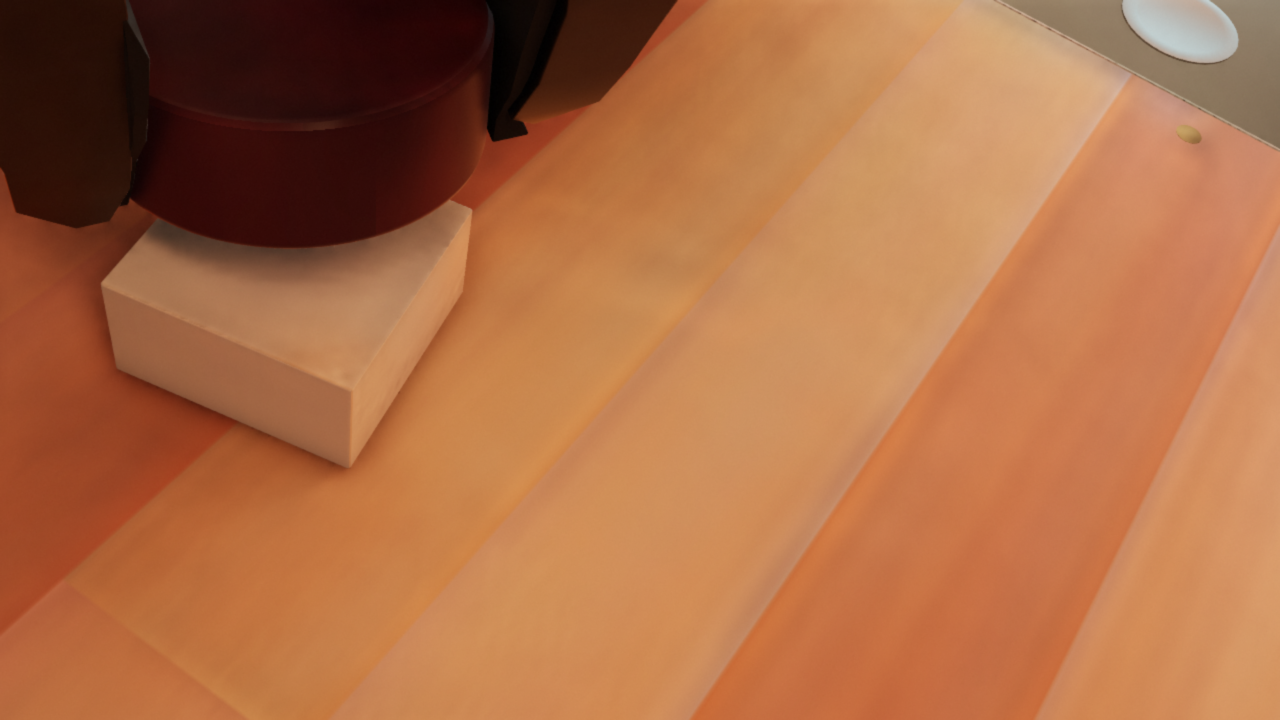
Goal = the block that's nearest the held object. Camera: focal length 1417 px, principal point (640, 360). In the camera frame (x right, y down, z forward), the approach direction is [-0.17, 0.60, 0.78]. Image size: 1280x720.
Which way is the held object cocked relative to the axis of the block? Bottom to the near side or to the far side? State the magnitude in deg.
8° to the near side
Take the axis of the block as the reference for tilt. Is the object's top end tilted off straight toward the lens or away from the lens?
Away from the lens, 8 degrees.
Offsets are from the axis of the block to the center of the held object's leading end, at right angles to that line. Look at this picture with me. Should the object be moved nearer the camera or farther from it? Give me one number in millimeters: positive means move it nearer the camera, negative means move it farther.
+7 mm
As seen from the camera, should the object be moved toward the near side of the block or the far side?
near
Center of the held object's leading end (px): (297, 132)
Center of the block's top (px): (295, 244)
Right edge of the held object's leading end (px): (485, 129)
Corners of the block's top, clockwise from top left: (246, 113), (476, 208), (352, 393), (96, 283)
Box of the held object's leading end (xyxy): [99, 29, 485, 255]
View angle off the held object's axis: 54°
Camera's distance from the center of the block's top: 16.0 cm
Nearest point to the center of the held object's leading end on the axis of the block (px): (294, 182)
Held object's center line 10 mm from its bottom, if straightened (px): (295, 60)
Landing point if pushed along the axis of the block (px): (298, 194)
